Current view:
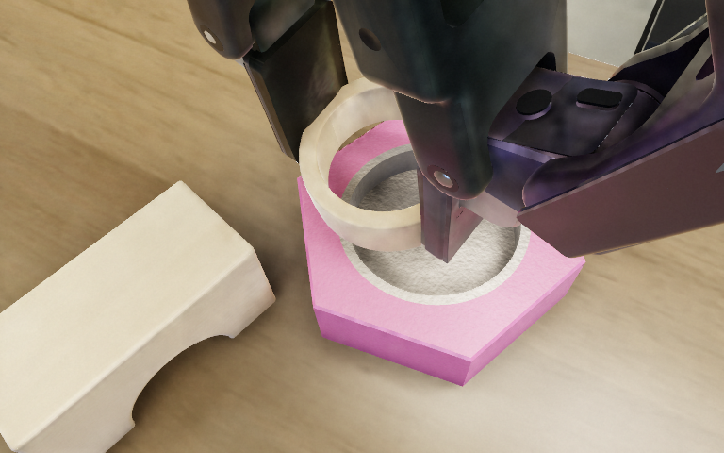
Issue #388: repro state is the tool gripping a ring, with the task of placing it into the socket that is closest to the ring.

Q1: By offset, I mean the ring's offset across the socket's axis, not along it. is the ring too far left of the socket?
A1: yes

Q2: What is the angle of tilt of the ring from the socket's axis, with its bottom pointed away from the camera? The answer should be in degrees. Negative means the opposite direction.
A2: +9

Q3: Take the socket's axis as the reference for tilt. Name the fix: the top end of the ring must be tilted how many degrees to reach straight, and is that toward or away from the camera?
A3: 9 degrees away from the camera

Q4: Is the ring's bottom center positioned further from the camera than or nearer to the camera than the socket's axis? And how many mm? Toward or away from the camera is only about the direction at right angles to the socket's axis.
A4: further, 8.2 mm

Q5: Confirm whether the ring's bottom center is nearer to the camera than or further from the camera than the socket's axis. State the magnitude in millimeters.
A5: further, 8.2 mm

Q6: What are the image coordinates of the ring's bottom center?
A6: [391, 175]

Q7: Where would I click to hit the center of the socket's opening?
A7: [433, 216]

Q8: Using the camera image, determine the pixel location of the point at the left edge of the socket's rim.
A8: [347, 212]

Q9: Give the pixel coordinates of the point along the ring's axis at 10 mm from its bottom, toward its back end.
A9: [387, 156]

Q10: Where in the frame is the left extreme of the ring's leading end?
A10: [312, 175]

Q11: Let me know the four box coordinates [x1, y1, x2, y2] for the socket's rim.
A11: [347, 148, 521, 295]

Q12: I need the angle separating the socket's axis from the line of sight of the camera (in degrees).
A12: 32 deg

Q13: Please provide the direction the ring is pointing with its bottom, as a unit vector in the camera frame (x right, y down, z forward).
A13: [0.14, 0.38, 0.92]

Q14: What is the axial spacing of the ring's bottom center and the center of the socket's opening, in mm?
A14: 5.2 mm

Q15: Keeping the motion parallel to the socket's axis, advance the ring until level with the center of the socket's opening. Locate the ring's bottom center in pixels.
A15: [391, 187]
